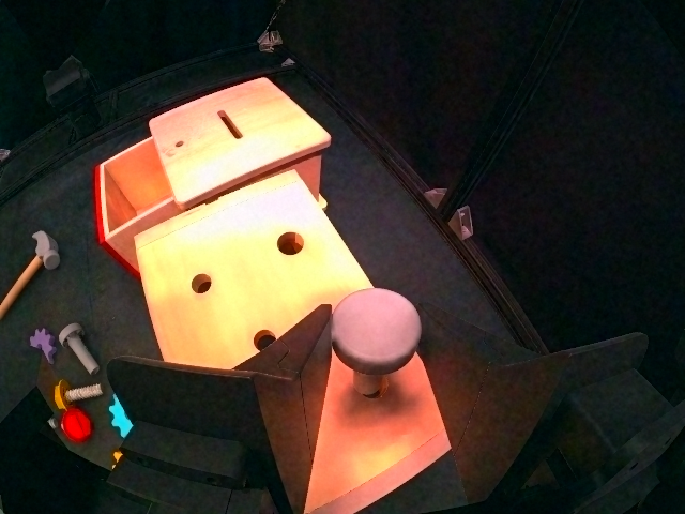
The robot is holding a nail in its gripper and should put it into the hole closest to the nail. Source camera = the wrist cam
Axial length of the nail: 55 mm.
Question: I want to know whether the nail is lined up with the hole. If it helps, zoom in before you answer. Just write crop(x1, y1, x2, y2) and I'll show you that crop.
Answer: crop(330, 320, 450, 440)
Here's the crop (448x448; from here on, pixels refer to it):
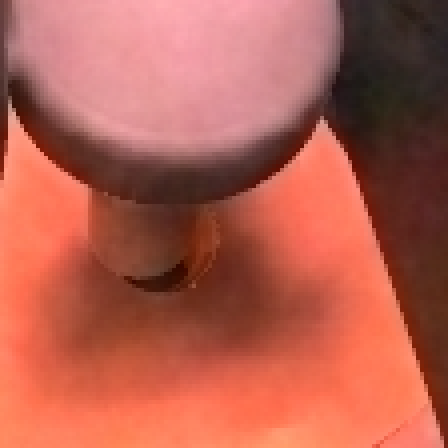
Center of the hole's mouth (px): (163,237)
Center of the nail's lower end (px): (139,231)
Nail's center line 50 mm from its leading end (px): (172,32)
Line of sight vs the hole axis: 12.8 degrees
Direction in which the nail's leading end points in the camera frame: [0.00, 0.73, 0.68]

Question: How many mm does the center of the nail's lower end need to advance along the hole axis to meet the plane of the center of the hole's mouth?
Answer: Hard to tell when looking along the axis: roughly 0 to 16 mm. A side view would settle it.
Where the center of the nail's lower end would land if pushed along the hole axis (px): (133,234)

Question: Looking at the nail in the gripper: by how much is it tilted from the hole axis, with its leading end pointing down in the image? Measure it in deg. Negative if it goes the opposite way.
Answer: 18.4

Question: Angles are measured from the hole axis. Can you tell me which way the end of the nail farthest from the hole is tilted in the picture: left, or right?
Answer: Left

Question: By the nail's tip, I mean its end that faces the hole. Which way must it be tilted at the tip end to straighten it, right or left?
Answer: left

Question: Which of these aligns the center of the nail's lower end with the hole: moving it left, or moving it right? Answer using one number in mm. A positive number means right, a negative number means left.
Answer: 4
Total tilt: 19.5 degrees
